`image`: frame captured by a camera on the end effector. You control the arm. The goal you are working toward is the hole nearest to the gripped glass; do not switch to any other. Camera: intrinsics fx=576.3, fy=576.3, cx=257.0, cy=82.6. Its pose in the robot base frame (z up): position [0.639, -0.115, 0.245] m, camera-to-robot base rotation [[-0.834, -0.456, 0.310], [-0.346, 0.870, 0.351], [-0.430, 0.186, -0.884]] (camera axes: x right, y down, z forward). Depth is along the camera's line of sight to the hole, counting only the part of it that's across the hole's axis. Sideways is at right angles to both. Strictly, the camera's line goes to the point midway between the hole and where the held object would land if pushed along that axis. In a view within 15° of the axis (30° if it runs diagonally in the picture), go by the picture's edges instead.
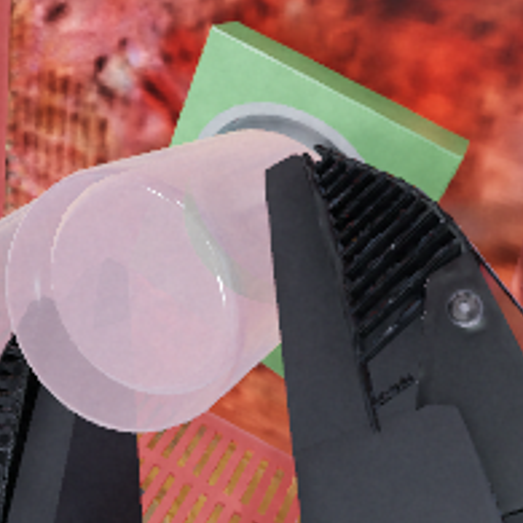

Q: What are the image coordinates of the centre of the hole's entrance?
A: [280, 199]

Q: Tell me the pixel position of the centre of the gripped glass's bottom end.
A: [263, 218]

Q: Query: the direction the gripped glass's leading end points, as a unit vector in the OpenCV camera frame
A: [0.34, 0.06, 0.94]

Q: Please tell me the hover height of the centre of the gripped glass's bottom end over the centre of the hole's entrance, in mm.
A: 16.8

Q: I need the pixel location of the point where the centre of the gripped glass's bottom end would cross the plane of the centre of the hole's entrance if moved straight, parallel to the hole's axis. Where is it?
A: [282, 200]

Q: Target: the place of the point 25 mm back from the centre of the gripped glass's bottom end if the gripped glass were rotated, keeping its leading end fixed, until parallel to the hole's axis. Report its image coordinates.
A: [228, 250]

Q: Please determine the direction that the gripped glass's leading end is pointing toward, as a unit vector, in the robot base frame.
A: [-0.01, 0.26, -0.96]

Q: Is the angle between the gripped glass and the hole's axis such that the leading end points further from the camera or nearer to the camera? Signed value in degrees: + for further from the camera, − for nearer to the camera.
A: 14

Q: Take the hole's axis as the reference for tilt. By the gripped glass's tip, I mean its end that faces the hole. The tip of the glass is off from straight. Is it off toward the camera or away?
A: away

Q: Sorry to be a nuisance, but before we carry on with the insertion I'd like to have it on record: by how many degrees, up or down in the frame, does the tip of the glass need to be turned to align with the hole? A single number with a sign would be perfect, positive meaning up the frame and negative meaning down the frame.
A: +6°

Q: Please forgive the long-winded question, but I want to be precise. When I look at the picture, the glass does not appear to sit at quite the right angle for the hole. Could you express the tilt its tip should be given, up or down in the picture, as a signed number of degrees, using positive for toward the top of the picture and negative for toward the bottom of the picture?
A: +6°

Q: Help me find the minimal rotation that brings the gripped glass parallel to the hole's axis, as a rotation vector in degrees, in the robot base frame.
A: [-15, -1, 0]

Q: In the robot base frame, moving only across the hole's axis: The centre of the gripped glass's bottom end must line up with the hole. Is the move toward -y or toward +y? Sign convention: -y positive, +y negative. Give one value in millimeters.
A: -0.2

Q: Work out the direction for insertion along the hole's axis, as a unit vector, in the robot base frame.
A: [0.00, 0.00, -1.00]
